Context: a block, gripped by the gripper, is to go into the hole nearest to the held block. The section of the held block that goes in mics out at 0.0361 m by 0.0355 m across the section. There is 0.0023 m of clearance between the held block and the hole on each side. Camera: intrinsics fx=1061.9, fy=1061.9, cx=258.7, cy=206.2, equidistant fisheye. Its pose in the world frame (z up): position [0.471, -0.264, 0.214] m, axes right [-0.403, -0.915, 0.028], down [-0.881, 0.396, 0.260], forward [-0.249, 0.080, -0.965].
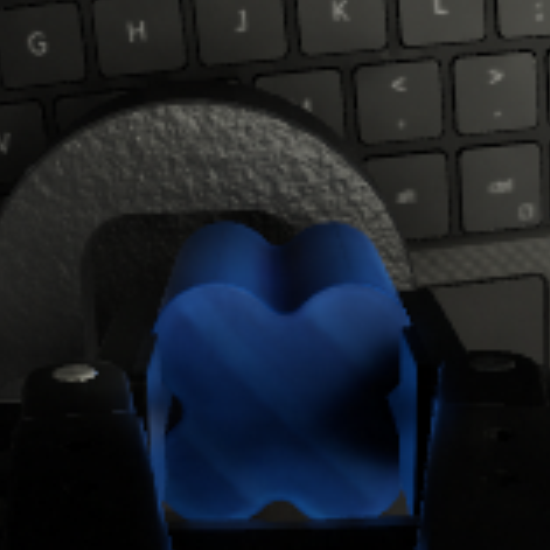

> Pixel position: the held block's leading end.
(277, 323)

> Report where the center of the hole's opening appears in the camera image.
(195, 322)

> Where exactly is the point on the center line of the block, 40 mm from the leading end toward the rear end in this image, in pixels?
(283, 406)

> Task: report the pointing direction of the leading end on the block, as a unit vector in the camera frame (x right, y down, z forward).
[0.00, -0.18, 0.98]

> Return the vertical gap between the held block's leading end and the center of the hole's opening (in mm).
3.9 mm

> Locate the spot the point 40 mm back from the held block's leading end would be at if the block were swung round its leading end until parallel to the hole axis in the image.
(290, 428)

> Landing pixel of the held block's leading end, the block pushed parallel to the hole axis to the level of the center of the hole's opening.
(276, 315)

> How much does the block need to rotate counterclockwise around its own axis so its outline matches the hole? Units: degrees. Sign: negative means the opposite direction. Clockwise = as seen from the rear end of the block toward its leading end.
1

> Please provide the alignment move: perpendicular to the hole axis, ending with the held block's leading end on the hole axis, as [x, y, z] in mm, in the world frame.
[4.6, 13.6, 0.0]

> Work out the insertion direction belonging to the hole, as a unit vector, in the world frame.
[0.00, 0.00, -1.00]

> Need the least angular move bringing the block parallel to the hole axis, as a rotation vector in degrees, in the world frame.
[-1, -5, 0]

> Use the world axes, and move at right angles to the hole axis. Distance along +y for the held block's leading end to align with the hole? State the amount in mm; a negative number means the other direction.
13.6

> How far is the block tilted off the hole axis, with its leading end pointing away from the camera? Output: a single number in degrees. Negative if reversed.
5

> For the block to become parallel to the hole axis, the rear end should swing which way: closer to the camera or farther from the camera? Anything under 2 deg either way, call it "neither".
farther

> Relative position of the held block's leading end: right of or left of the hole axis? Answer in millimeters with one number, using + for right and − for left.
14.3

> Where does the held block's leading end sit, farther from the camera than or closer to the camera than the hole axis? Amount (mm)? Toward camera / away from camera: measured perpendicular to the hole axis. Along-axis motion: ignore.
closer, 1.1 mm

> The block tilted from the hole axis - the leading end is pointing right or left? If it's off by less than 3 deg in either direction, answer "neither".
neither

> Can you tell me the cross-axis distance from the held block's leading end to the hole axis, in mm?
14.3 mm
